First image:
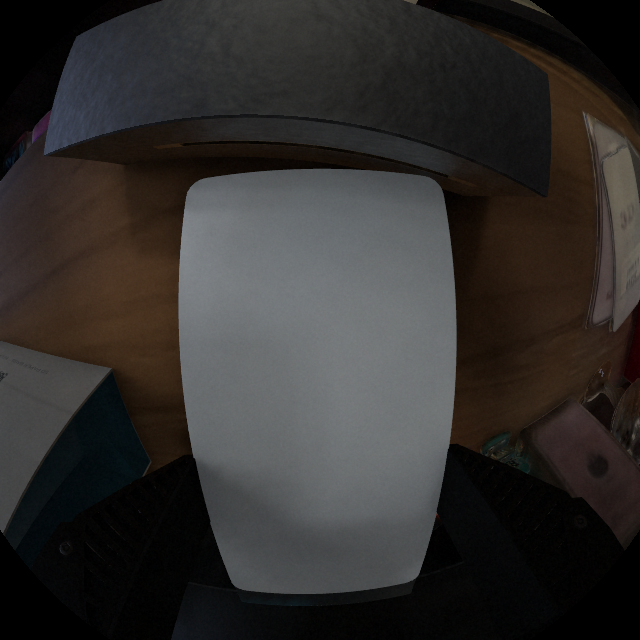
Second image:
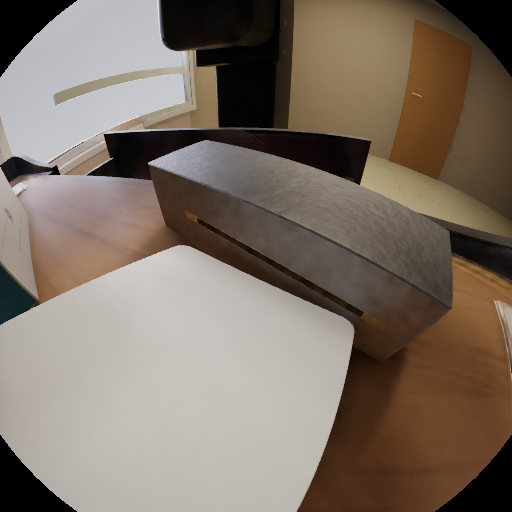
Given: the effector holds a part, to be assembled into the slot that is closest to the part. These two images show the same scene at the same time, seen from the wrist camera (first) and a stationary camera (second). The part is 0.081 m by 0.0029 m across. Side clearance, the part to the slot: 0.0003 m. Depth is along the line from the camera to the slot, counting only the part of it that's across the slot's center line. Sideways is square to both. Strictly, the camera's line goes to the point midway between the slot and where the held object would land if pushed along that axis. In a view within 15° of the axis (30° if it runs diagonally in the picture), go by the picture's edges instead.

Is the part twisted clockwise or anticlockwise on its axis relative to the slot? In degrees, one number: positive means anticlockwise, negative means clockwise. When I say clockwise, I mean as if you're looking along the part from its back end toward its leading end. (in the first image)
+2
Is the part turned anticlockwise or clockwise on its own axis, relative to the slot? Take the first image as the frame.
Anticlockwise
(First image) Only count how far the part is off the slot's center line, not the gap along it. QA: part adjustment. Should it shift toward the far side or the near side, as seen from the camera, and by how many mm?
Near side, 7.4 mm
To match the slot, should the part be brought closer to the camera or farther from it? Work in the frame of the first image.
Closer
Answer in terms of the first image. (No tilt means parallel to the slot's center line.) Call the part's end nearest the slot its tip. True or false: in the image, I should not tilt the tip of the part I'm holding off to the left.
True
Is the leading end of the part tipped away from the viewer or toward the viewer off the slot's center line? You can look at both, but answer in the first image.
Away
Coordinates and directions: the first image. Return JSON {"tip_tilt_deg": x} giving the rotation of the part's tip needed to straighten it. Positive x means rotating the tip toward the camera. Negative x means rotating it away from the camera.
{"tip_tilt_deg": 23}
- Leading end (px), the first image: [315, 170]
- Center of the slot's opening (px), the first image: [317, 147]
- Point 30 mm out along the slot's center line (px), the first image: [304, 249]
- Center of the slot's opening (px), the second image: [266, 259]
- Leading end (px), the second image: [258, 281]
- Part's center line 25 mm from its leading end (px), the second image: [220, 314]
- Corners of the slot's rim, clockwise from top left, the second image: [196, 217], [365, 313], [361, 318], [197, 222]
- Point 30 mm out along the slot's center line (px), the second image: [210, 314]
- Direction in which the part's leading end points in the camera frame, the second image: [0.46, -0.30, 0.83]
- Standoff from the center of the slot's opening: 5.8 mm
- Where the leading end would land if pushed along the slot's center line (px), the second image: [266, 272]
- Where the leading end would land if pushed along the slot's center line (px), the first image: [318, 153]
